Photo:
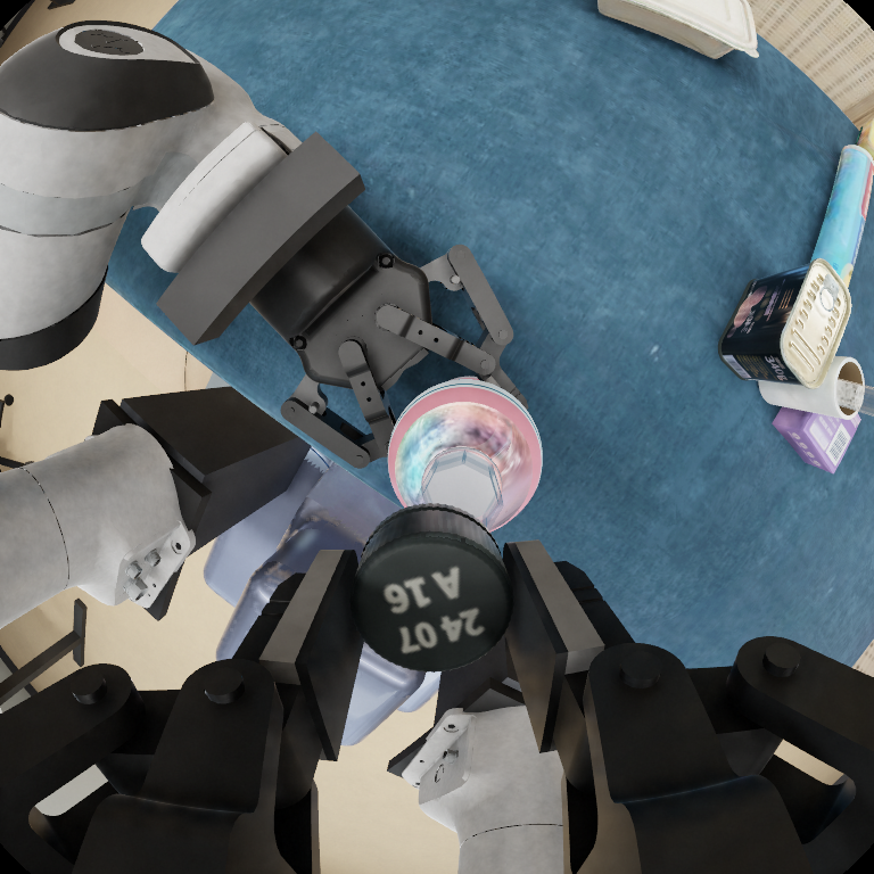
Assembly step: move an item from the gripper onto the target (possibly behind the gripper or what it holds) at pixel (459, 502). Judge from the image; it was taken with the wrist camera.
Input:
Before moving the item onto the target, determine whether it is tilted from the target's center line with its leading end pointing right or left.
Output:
Left

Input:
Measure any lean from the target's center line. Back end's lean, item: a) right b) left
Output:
a

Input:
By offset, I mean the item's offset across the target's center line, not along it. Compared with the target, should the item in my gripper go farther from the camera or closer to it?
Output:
It should go closer to the camera.

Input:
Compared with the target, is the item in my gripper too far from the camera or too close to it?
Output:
It's too far from the camera.

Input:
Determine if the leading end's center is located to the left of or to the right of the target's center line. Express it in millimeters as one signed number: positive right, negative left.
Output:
-4

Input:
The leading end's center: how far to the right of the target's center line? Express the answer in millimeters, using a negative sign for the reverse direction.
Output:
-4

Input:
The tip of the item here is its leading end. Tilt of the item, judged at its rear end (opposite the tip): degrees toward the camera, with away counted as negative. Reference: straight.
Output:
4°

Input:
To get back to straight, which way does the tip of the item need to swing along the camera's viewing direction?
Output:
Toward the camera

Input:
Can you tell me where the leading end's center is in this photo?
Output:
[431, 569]

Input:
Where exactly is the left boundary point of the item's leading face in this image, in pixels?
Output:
[361, 558]

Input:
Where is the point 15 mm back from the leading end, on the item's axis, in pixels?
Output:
[431, 602]

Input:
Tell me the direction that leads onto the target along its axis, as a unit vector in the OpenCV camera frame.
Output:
[0.10, -0.16, 0.98]

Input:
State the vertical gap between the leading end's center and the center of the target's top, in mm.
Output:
34 mm

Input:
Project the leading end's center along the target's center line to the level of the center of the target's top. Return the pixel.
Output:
[443, 516]

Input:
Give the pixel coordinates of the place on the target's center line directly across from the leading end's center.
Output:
[453, 551]

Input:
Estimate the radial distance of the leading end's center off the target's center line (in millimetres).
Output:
7 mm
